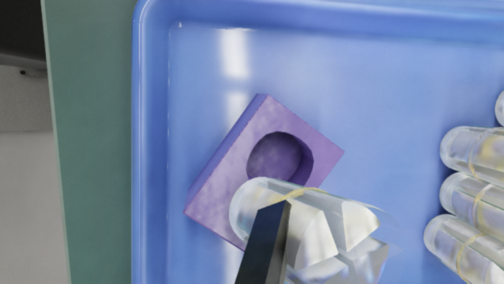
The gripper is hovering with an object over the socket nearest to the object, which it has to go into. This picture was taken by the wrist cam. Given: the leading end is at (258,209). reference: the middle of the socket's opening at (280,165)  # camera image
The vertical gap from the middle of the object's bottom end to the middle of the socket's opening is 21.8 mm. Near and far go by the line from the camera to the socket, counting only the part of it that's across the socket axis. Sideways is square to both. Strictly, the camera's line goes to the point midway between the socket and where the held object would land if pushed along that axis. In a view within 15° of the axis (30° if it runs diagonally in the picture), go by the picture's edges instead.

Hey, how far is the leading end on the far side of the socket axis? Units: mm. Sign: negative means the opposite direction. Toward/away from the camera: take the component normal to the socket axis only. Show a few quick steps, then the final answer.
Leading end at (258,209), socket at (280,165)
Gap along the axis ≈ 21.8 mm
Pushed straight in, it lands at (253,196)
Its miss has a component of 12.8 px to the far side
Scale that way ≈ 1.56 px/mm
Offset = 12.8 / 1.56 = 8.2 mm
Final answer: 8.2
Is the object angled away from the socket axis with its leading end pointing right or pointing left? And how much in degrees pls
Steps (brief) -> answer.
Leading end at (258,209)
50 mm back along its center line: (314,240)
If it were straight, that would be at (275,252)
The difference has a component of 39.4 px right
At about 2.44 px/mm, that's 39.4 / 2.44 = 16.1 mm
Its rear end leans asin(16.1 / 50) = 19° that way, so its leading end points left
Final answer: 19 degrees left
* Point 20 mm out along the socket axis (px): (287,173)
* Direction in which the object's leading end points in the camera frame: [-0.45, -0.08, 0.89]
